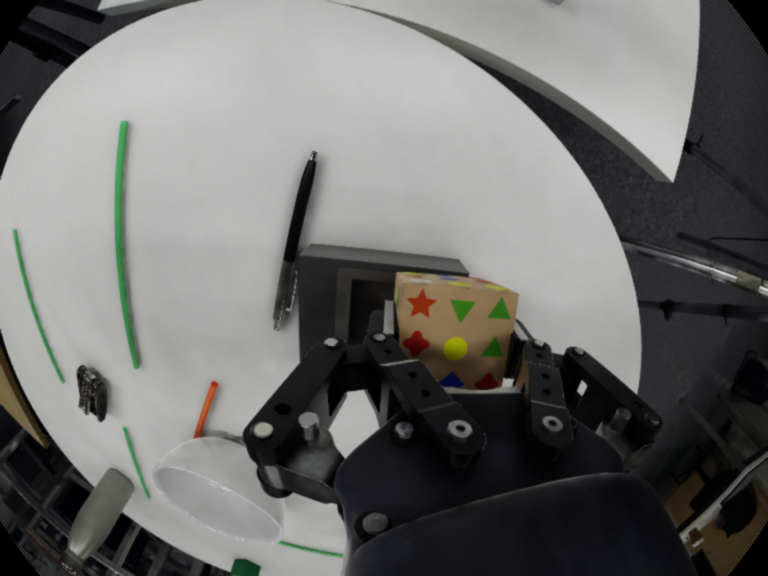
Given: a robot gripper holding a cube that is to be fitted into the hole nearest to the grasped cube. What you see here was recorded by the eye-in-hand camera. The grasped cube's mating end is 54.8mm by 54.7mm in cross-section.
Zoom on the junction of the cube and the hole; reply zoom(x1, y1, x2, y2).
zoom(270, 220, 620, 570)
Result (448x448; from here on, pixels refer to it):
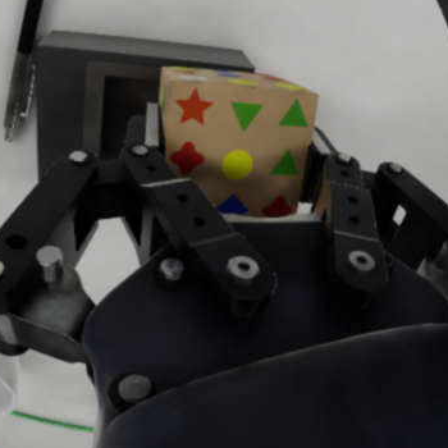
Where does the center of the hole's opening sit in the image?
(154, 136)
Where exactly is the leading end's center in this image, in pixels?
(213, 125)
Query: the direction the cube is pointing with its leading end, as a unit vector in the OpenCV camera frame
[0.01, -0.15, 0.99]
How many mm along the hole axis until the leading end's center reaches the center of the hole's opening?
5.4 mm
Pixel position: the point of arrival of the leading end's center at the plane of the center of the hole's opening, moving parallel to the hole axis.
(211, 120)
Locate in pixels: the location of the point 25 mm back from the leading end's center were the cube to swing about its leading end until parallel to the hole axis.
(220, 151)
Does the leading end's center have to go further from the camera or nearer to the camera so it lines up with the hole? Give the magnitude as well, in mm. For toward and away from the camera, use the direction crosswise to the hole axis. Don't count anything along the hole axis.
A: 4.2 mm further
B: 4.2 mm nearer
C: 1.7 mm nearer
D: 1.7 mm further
A
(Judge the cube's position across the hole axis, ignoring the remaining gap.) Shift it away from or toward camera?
Away
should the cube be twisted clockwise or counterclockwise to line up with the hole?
clockwise
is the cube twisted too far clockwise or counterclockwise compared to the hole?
counterclockwise
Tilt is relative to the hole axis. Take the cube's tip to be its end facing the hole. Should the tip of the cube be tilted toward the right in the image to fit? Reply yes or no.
yes
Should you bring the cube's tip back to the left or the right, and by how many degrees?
The right, 3°
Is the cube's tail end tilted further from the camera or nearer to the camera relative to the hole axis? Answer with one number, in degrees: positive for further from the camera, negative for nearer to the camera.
-12
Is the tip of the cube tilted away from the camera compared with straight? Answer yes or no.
yes
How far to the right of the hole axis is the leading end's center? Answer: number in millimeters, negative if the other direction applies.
28.9
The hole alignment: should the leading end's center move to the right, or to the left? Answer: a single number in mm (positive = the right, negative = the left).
-28.9
